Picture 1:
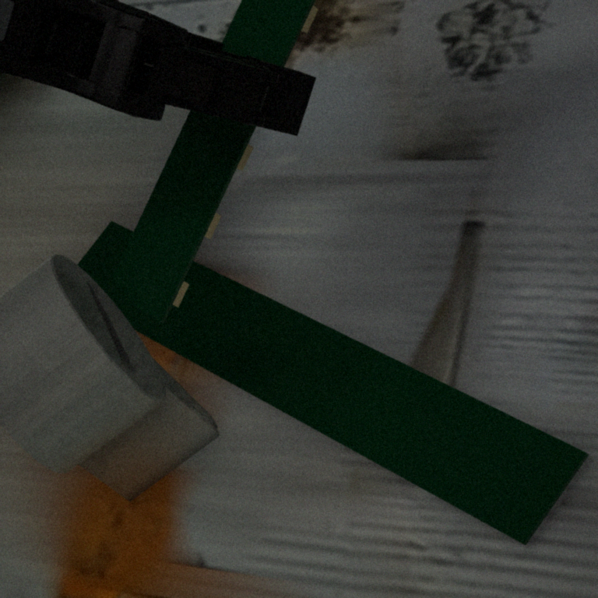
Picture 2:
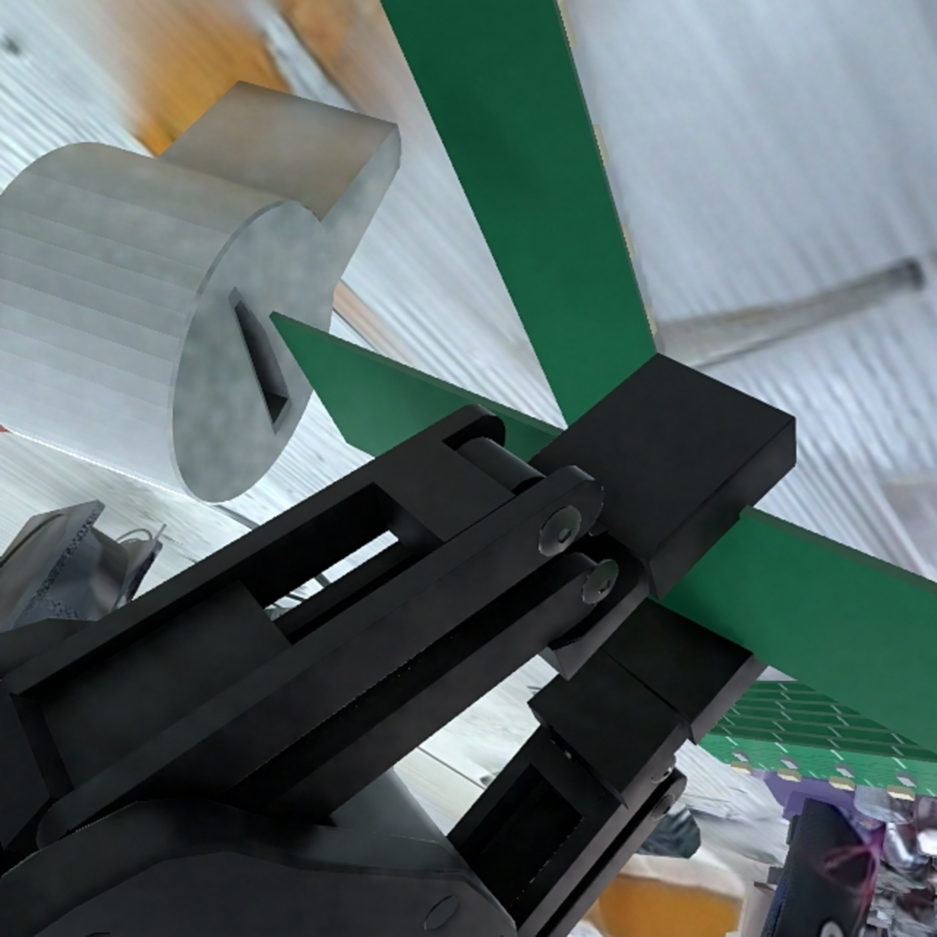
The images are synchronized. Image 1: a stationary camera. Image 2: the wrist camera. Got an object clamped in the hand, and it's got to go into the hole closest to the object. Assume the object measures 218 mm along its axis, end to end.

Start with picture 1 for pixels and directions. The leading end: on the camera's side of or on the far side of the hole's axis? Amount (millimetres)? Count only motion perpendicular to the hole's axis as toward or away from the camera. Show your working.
Picture 1: leading end at [137, 307], hole at [110, 326]
Picture 2: leading end at [316, 377], hole at [264, 359]
Let g be the gap along the axis, d the offset away from picture 1's camera, and s the offset downward in picture 1
s ≈ 0.2 mm
In picture 1 it looks 9.6 mm out along the axis: 0.98 g + 0.2 d = 9.6
In picture 2 it looks 0.2 mm across the axis (down is positive): -0.95 d - 0.3 s = 0.2
Solving: g = 9.9 mm, d = -0.3 mm
So: camera's side, 0.3 mm

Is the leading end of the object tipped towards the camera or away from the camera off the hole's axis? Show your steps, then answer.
If it were straight, the object would be seen about 79° from end-on
It's seen about 84° from end-on
Its tail end leans 84 - 79 = 5° away from the camera, so its leading end points towards the camera
So: towards

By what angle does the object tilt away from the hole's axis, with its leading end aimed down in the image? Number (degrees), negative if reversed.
28
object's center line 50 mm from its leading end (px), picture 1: [209, 153]
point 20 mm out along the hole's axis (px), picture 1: [163, 286]
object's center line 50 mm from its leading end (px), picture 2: [540, 483]
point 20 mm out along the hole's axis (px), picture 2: [369, 394]
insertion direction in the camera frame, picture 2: [-0.93, -0.32, 0.16]
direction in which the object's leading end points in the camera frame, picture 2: [-0.72, -0.35, 0.60]
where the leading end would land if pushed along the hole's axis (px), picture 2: [264, 360]
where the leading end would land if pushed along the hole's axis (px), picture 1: [110, 327]

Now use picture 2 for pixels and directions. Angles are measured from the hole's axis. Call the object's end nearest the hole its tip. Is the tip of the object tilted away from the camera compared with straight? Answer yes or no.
yes
